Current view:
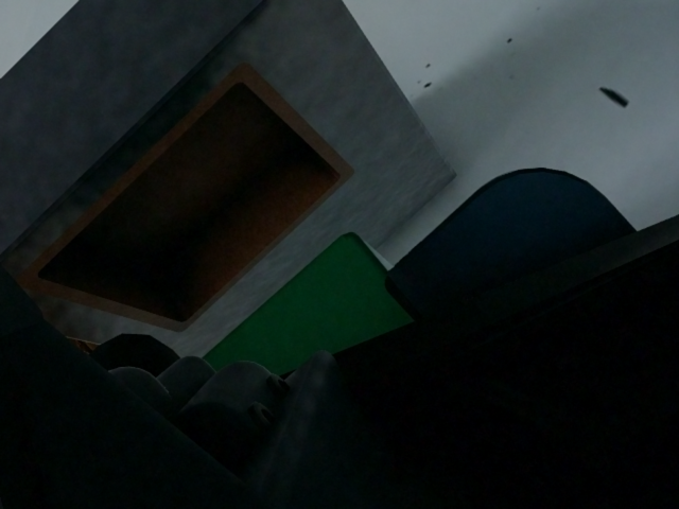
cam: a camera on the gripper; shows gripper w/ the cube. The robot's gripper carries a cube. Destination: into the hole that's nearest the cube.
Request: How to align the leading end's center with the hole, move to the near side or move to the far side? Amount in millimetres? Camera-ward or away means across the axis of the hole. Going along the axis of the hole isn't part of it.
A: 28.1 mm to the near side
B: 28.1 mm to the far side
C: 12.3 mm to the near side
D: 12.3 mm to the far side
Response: C

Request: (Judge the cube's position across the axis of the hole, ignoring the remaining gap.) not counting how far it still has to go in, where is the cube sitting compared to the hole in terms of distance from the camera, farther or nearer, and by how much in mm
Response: farther, 12.3 mm

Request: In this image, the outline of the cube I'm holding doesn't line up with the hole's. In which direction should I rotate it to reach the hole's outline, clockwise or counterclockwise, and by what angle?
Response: Counterclockwise, 2°.

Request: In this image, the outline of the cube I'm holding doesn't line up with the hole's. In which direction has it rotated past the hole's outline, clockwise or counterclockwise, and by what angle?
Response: Clockwise, 2°.

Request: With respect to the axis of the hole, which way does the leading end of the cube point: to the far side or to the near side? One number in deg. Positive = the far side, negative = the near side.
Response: -1
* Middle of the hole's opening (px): (207, 220)
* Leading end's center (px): (296, 336)
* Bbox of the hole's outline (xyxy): [34, 79, 342, 323]
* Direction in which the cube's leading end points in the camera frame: [-0.58, -0.71, 0.39]
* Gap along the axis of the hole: 28.0 mm
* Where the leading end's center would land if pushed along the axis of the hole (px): (226, 242)
